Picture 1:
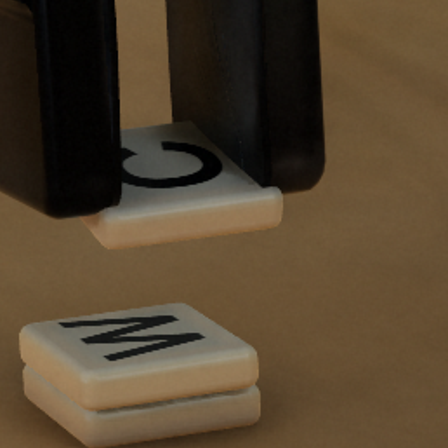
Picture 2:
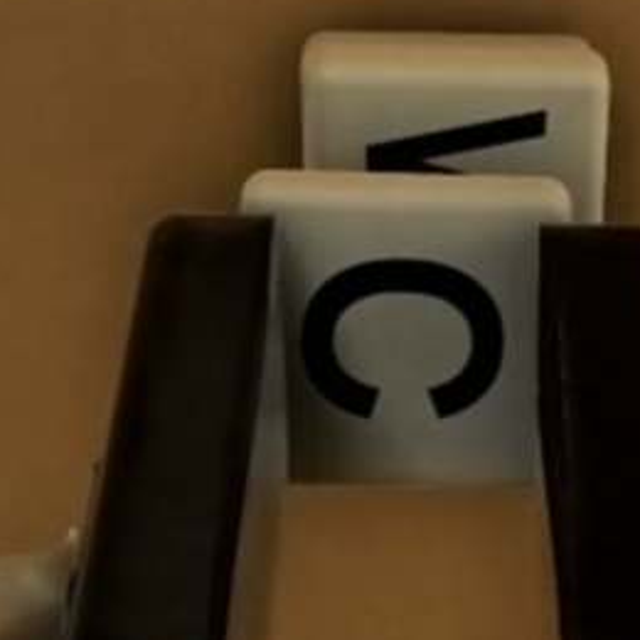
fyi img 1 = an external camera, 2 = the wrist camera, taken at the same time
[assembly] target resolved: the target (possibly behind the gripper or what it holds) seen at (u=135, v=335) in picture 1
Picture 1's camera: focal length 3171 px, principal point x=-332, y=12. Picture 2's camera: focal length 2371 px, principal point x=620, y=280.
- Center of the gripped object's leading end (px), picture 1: x=159, y=201
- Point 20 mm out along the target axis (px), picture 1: x=127, y=140
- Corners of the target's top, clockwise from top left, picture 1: x=14, y=323, x=186, y=298, x=262, y=347, x=81, y=374
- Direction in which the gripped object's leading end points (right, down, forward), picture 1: [0.02, 0.92, 0.39]
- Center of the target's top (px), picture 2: x=457, y=201
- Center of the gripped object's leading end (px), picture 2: x=404, y=318
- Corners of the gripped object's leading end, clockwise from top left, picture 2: x=243, y=163, x=570, y=172, x=556, y=464, x=245, y=458
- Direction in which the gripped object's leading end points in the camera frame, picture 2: [-0.07, -0.37, 0.93]
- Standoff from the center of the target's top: 13 mm
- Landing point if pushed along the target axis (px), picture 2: x=409, y=198
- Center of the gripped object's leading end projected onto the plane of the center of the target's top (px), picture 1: x=164, y=331

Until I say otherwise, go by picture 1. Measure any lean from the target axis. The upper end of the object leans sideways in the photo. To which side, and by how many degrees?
Right, 4.1°

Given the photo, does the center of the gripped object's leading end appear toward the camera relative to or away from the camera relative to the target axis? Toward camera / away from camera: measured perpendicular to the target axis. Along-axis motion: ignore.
Away

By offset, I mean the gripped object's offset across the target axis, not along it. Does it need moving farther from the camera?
No.

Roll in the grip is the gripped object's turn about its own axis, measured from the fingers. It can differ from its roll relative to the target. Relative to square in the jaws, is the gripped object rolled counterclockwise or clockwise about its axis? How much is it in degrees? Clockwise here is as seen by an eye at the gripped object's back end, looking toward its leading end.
Clockwise, 1.0°

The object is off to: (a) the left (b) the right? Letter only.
b

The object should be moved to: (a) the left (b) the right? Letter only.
a

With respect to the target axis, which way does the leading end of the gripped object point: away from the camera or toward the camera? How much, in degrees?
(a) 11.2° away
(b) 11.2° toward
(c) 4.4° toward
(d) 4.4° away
a

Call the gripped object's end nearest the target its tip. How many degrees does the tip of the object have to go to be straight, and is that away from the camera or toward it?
11.2°, toward the camera
